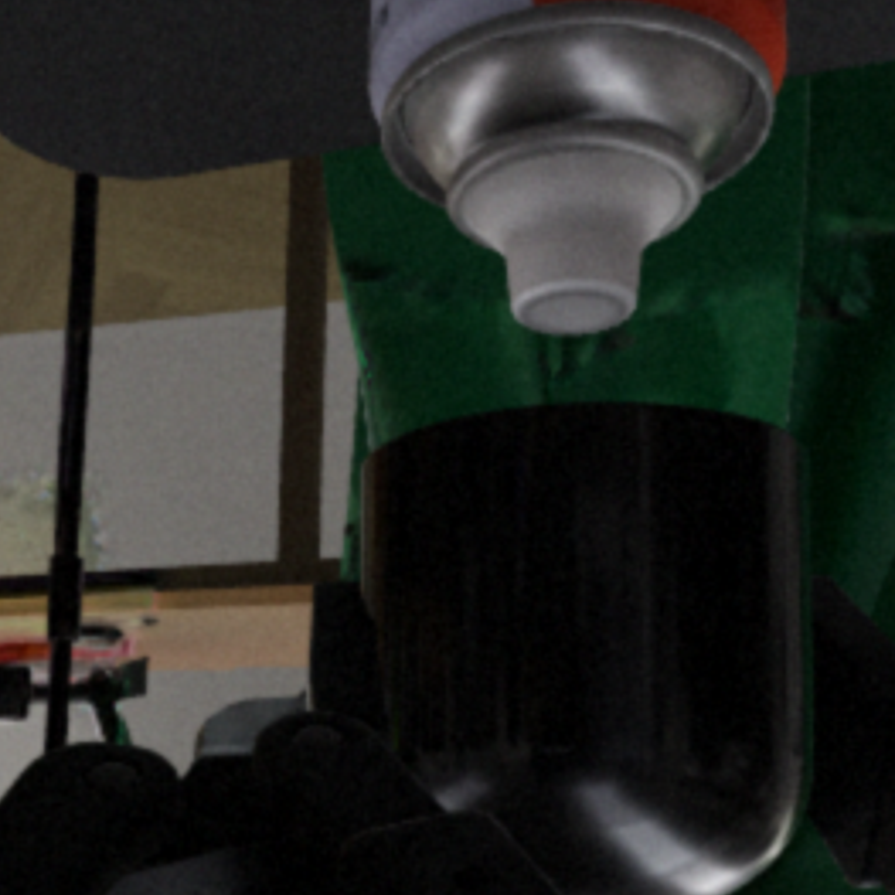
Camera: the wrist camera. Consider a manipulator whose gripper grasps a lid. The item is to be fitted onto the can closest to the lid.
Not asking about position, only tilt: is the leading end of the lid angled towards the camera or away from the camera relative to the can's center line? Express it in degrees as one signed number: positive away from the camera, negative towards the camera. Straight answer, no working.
-0.4
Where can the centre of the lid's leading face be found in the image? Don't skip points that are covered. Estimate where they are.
[577, 472]
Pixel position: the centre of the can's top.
[573, 313]
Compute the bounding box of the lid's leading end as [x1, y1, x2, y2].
[360, 400, 808, 524]
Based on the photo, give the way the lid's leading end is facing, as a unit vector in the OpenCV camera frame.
[0.02, -0.99, 0.15]
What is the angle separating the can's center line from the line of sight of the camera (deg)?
67.1°
